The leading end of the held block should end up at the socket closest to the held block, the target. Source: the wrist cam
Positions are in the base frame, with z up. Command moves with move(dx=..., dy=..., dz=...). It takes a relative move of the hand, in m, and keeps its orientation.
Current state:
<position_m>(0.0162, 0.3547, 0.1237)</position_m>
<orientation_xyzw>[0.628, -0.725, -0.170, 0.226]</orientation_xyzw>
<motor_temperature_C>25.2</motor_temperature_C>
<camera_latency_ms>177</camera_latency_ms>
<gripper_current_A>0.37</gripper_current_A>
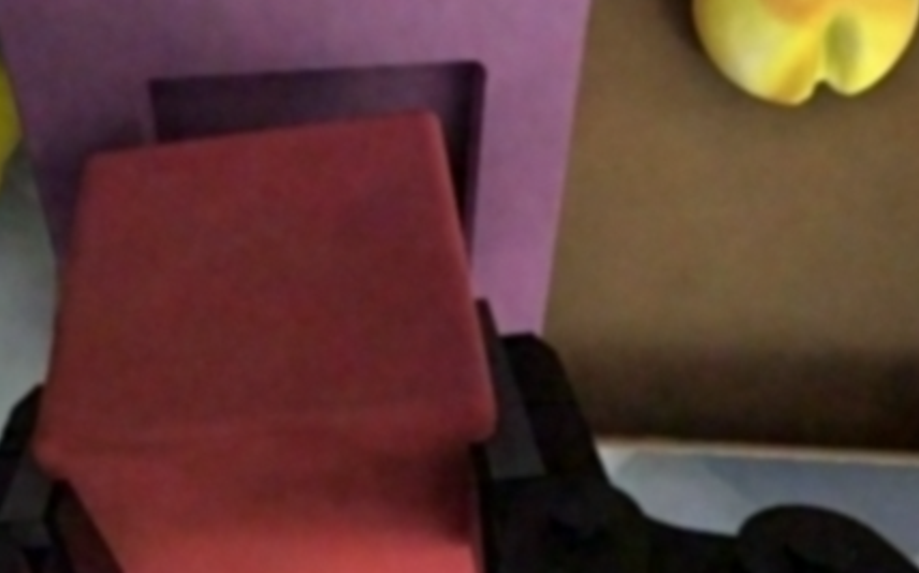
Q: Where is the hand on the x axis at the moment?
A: 0.0162
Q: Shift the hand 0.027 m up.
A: move(dx=0.0000, dy=0.0000, dz=0.0270)
